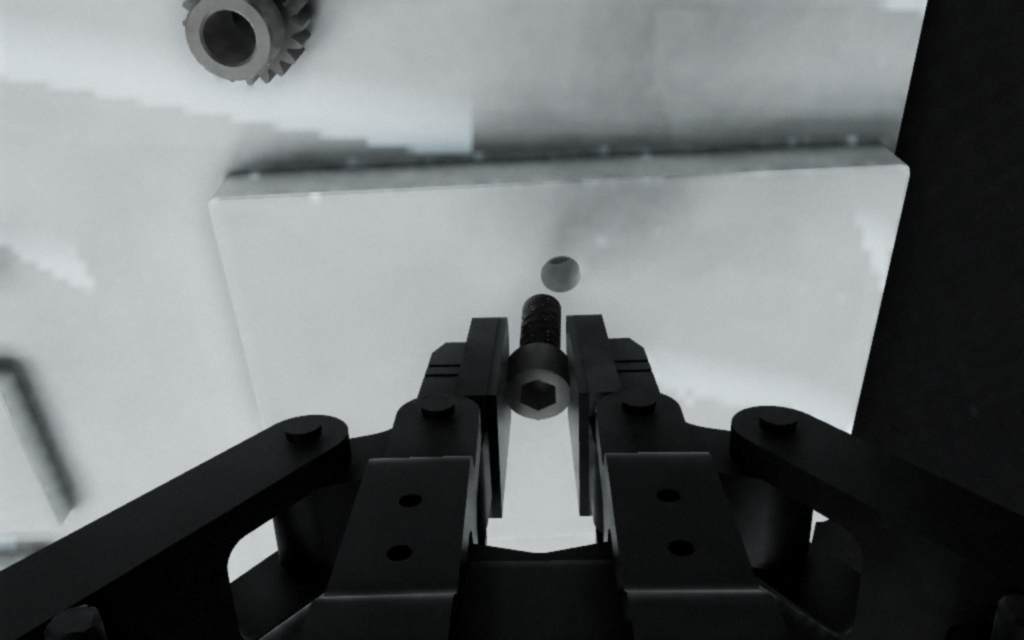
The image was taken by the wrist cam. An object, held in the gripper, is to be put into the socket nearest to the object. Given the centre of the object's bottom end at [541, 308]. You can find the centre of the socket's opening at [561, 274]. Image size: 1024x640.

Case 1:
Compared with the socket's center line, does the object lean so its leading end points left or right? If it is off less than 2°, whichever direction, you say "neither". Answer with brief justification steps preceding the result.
Leading end at [541, 308]
20 mm back along its center line: [539, 367]
If it were straight, that would be at [548, 360]
The difference has a component of 10.5 px left
At about 5.15 px/mm, that's 10.5 / 5.15 = 2.0 mm
Its rear end leans asin(2.0 / 20) = 6° that way, so its leading end points right
Answer: right

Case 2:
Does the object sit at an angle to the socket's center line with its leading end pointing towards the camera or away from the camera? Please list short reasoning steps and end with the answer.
If it were straight, the object would be seen about 31° from end-on
It's seen about 35° from end-on
Its rear end leans 35 - 31 = 4° away from the camera, so its leading end points towards the camera
Answer: towards

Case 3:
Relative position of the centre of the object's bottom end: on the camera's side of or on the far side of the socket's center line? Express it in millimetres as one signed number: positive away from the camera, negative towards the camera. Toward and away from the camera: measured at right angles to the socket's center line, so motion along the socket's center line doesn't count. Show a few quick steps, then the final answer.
Leading end at [541, 308], socket at [561, 274]
Gap along the axis ≈ 11.8 mm
Pushed straight in, it lands at [538, 281]
Its miss has a component of 3.8 px away from the camera
Scale that way ≈ 3.88 px/mm
Offset = 3.8 / 3.88 = 1.0 mm
Answer: +1.0

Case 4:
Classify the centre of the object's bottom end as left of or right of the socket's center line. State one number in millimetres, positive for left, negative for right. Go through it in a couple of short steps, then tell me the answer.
Leading end at [541, 308], socket at [561, 274]
Gap along the axis ≈ 11.8 mm
Pushed straight in, it lands at [538, 281]
Its miss has a component of 23.8 px left
Scale that way ≈ 4.42 px/mm
Offset = 23.8 / 4.42 = 5.4 mm
Answer: +5.4
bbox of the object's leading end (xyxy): [522, 292, 561, 323]
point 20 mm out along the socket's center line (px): [569, 320]
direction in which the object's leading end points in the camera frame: [0.06, -0.59, 0.81]
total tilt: 7°
